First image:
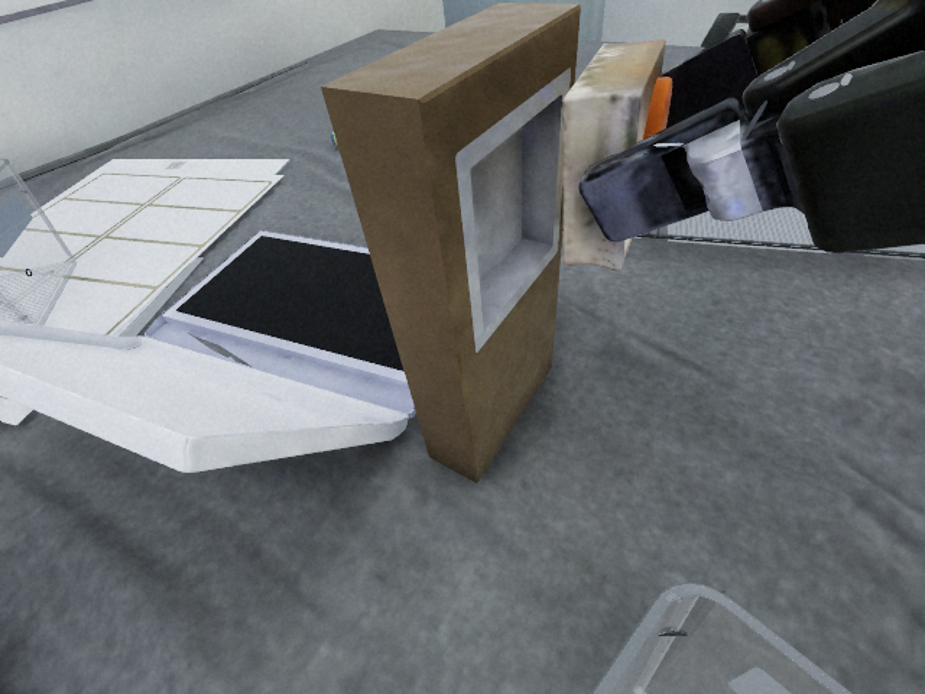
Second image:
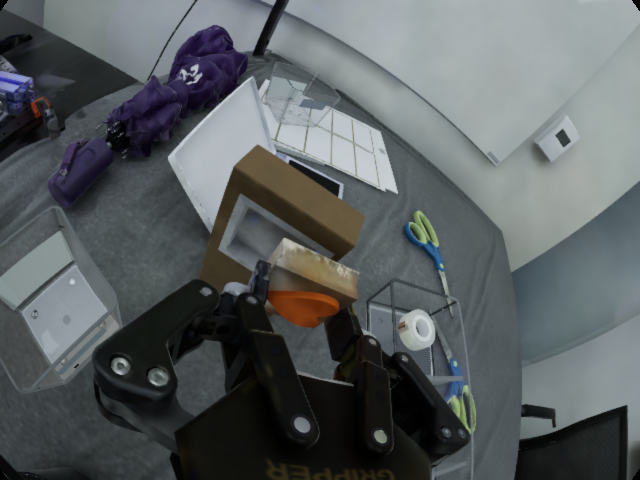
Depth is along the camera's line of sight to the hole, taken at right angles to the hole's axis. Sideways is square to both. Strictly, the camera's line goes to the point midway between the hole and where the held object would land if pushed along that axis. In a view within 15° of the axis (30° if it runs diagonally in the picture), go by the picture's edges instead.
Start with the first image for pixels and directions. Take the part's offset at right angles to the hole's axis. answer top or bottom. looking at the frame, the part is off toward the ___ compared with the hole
top
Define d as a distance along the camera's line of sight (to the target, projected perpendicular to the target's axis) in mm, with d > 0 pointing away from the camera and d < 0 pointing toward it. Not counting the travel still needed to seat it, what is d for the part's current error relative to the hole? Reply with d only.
17.2
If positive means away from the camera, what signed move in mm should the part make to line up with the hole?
-17.2 mm
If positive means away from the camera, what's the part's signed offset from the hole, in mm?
+17.2 mm
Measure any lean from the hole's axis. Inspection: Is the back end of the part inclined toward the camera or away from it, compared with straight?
The back end is inclined 6° away from the camera.
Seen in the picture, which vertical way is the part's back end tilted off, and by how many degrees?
Up, 8°
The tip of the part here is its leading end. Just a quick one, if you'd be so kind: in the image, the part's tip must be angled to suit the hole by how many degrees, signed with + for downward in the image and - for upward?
-8°
